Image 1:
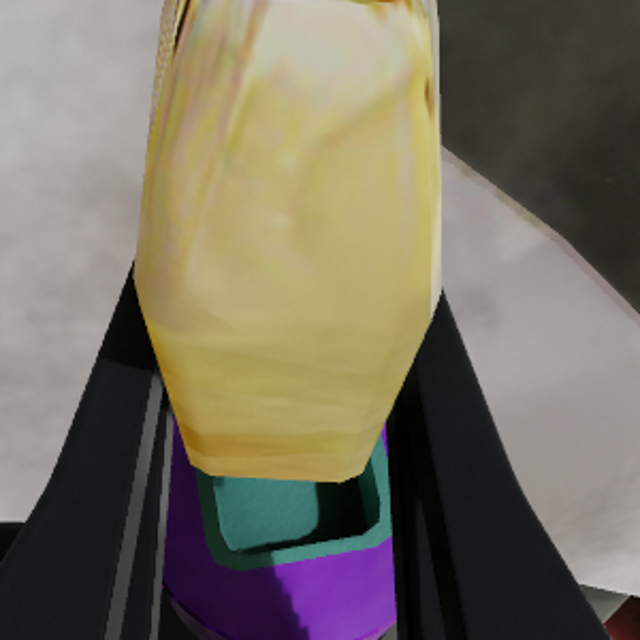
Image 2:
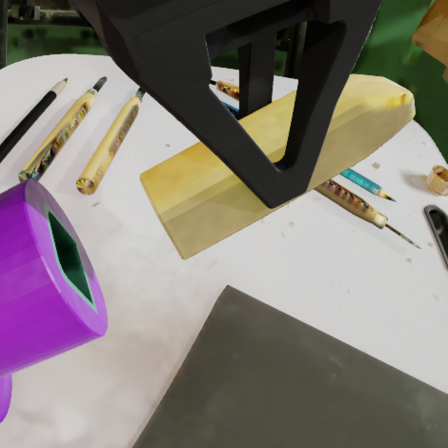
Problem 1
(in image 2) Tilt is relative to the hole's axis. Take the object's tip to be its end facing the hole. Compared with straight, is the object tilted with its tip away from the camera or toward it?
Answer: It's tilted with its tip away from the camera.
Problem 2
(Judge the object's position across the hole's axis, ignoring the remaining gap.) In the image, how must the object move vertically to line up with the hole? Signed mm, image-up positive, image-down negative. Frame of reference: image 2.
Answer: +0.7 mm
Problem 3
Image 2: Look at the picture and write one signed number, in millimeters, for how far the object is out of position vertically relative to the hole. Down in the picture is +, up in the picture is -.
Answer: +0.7 mm
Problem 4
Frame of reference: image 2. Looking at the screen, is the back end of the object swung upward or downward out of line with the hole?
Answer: upward
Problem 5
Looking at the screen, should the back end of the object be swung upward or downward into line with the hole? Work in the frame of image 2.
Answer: downward
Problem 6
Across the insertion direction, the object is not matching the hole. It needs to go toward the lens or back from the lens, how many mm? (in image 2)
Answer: Toward the lens, 4.6 mm.
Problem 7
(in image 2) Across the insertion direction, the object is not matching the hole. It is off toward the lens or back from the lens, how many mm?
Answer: Back from the lens, 4.6 mm.
